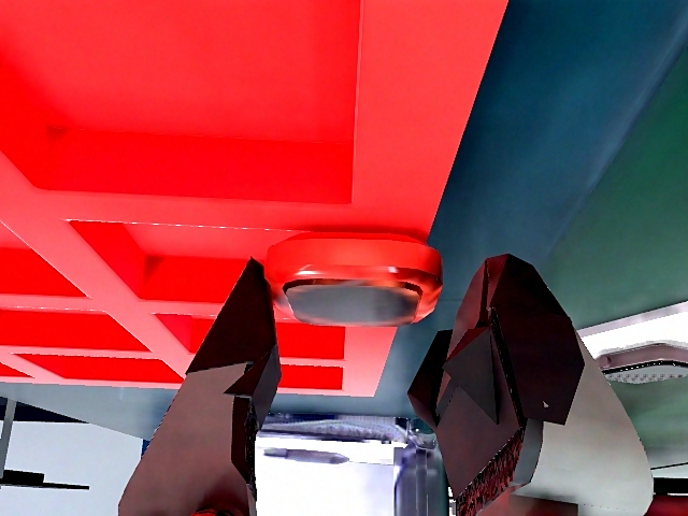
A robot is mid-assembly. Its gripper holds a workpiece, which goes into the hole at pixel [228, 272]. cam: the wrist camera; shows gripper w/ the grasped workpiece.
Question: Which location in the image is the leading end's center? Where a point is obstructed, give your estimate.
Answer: [354, 261]

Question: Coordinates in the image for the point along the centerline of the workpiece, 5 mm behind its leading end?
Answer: [353, 285]

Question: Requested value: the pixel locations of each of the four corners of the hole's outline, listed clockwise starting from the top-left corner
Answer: [66, 221], [358, 234], [346, 309], [134, 300]

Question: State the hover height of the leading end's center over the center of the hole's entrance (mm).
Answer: 1 mm

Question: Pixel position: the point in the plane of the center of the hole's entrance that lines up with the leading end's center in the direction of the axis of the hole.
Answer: [354, 256]

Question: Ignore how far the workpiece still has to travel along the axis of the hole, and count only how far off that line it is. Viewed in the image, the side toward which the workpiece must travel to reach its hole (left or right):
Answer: Left

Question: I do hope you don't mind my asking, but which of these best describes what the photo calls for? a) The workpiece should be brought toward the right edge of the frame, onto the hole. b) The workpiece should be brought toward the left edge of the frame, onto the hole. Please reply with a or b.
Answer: b

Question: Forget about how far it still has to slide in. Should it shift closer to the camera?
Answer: No

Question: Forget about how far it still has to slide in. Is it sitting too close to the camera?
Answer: Yes

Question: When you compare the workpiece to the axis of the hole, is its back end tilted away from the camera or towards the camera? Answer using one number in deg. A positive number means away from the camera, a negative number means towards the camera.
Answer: 1

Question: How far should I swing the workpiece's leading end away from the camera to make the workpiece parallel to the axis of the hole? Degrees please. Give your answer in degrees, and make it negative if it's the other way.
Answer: 1
